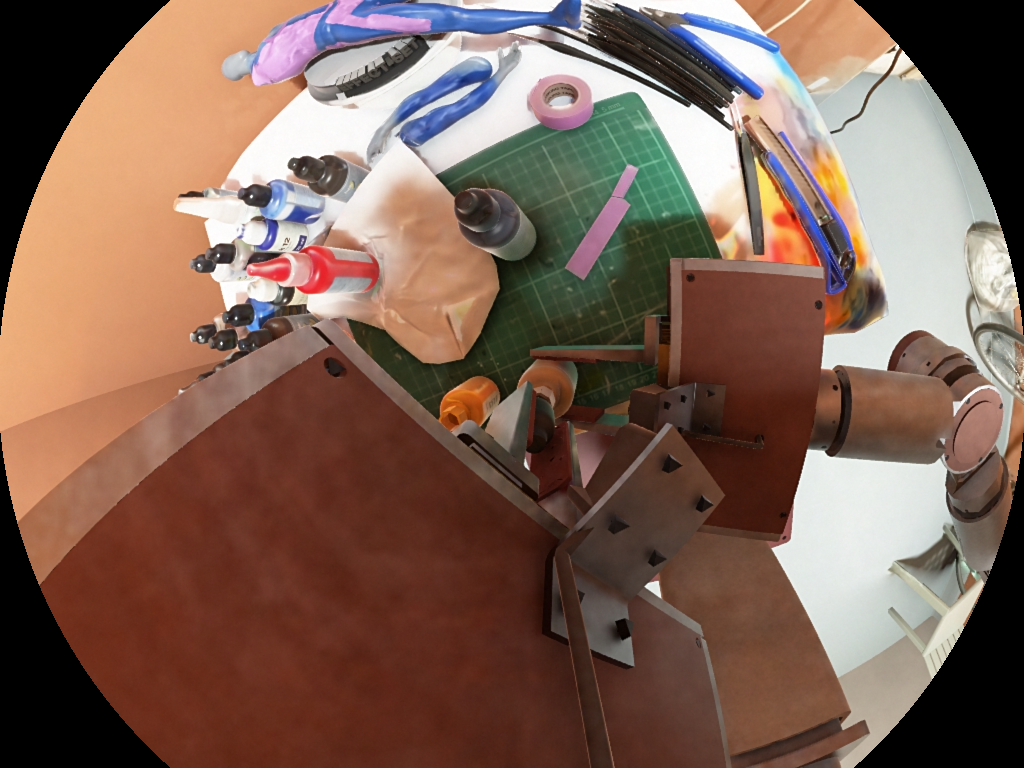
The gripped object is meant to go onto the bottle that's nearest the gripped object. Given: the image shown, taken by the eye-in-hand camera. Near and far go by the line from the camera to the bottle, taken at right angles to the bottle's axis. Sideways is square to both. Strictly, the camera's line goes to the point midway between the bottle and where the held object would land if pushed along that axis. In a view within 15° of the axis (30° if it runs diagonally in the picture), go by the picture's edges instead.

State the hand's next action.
Swing the gripped object's rear end 12° to the left and 3° nearer to the camera, pivoting on its leading end. Then slide it straight on.
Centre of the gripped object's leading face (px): (533, 415)
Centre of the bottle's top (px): (538, 406)
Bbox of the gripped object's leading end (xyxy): [513, 396, 554, 432]
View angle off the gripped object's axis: 26°
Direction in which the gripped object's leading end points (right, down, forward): [0.05, -0.36, 0.93]
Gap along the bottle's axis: 16 mm
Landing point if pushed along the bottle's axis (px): (538, 405)
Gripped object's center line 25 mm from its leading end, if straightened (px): (524, 434)
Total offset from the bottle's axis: 0 mm
